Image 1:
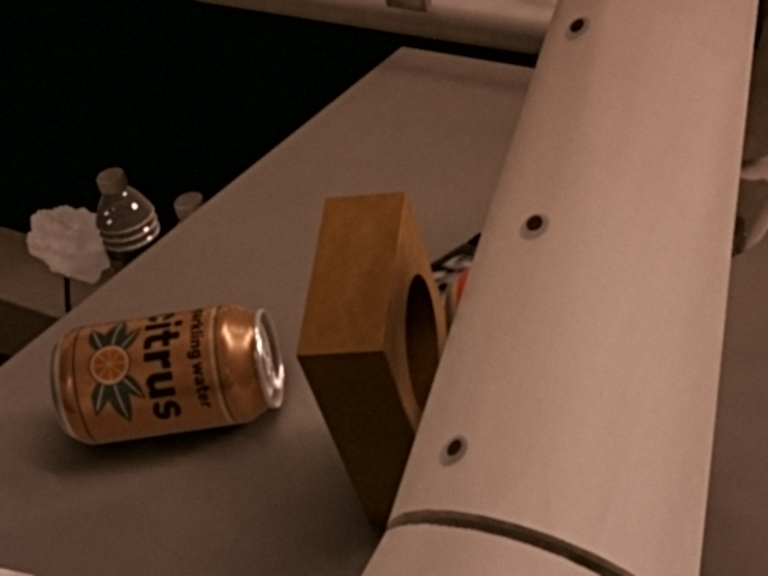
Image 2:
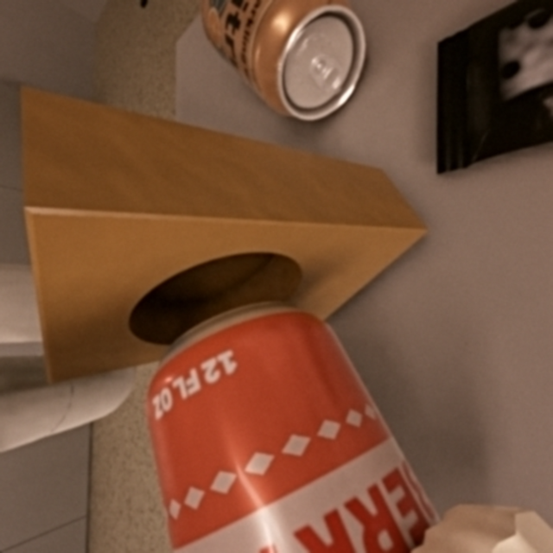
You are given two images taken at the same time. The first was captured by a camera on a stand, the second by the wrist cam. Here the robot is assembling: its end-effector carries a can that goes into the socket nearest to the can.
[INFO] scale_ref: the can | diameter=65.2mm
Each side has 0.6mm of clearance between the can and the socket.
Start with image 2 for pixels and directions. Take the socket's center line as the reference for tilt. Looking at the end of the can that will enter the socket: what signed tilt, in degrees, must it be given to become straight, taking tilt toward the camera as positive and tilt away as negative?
4°
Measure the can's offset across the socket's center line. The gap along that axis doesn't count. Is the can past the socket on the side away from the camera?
No
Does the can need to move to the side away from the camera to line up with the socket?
Yes
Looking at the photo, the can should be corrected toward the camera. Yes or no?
No
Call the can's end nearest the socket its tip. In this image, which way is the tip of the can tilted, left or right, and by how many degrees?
Left, 2 degrees
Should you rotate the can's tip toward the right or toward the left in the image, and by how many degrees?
Toward the right, 2°
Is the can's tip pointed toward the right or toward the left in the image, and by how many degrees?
Toward the left, 2°
